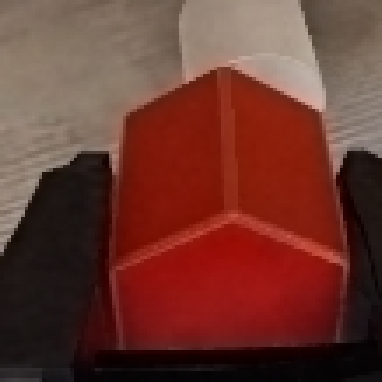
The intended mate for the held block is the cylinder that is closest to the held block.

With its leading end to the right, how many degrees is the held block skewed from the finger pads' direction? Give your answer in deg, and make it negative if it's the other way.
0
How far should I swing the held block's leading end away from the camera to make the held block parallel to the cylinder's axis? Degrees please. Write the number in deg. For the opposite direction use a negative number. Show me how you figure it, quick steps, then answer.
If it were straight, the held block would be seen about 47° from end-on
It's seen about 40° from end-on
Its tail end leans 47 - 40 = 7° nearer to the camera, so its leading end points further from the camera
Answer: -7
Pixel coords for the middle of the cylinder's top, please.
(258, 109)
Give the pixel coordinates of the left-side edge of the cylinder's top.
(188, 121)
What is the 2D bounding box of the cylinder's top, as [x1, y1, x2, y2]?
[188, 56, 326, 157]
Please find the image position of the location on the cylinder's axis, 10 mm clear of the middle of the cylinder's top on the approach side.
(265, 144)
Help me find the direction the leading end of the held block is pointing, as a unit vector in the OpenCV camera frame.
[-0.04, -0.58, 0.81]
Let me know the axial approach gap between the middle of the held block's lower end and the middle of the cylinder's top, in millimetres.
10.5 mm
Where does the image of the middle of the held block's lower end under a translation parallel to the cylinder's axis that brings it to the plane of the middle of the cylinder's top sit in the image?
(217, 118)
